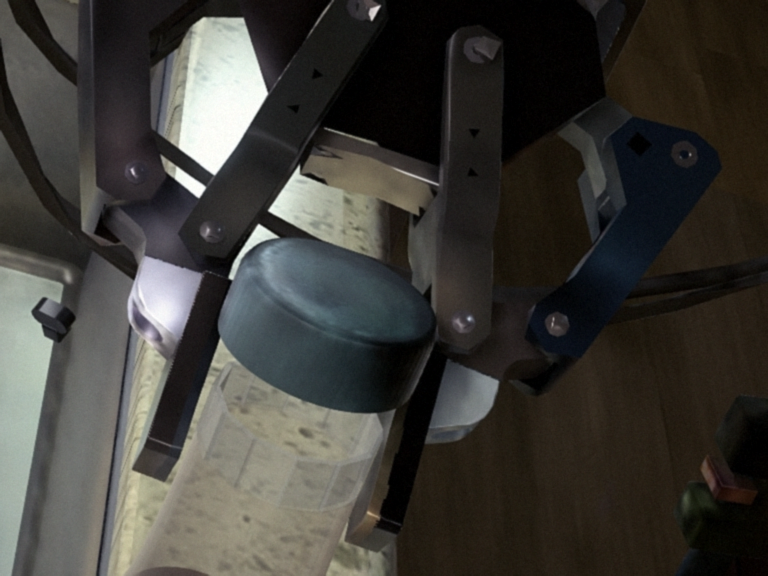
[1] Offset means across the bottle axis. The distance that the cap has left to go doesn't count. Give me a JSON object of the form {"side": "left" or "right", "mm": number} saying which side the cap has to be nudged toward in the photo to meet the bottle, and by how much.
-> {"side": "right", "mm": 1.0}
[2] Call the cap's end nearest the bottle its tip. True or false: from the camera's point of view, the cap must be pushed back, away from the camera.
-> False
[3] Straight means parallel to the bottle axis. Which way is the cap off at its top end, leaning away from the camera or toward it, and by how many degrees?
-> Away from the camera, 4°
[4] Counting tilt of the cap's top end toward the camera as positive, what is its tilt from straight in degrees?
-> -4°
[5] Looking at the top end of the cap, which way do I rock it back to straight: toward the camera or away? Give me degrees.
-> Toward the camera, 4°
